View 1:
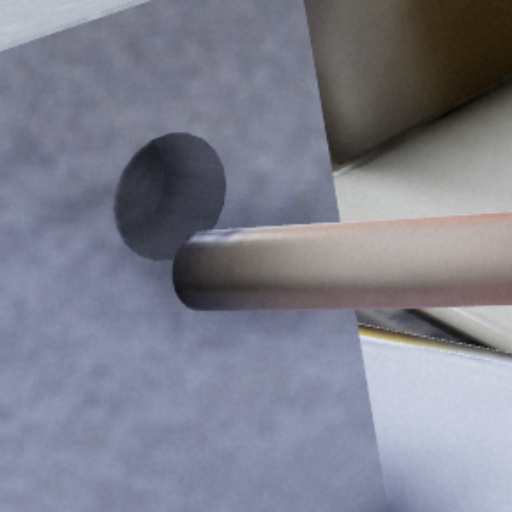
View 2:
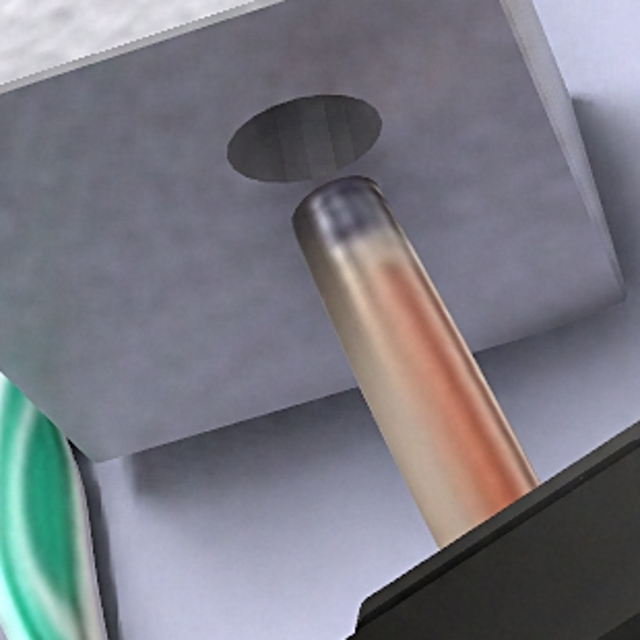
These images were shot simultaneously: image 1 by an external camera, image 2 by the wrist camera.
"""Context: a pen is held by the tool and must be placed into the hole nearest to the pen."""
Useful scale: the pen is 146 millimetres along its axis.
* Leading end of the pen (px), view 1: (200, 271)
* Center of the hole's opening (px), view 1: (170, 197)
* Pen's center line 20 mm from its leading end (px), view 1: (340, 265)
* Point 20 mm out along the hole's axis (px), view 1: (279, 216)
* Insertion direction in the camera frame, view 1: [-0.50, -0.26, 0.82]
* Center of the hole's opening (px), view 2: (304, 139)
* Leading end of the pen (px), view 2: (335, 208)
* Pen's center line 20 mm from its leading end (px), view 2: (416, 367)
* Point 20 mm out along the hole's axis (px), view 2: (340, 326)
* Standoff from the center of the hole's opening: 3 mm
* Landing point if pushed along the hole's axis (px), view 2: (330, 181)
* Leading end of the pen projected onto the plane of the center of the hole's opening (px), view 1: (184, 267)
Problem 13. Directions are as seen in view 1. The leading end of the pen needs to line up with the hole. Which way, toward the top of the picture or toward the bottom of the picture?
Up
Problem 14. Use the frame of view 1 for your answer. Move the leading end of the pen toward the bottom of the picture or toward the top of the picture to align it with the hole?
Up
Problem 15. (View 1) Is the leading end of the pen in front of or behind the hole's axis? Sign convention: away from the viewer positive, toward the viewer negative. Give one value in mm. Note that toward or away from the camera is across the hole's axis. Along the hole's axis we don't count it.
4
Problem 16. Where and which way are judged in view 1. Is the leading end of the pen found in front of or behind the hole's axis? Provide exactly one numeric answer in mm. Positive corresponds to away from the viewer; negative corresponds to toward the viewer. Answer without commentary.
4
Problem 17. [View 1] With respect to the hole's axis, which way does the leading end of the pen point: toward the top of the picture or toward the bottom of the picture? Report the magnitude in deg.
10° down
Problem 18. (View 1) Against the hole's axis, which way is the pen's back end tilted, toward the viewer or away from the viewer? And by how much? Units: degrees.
10° away
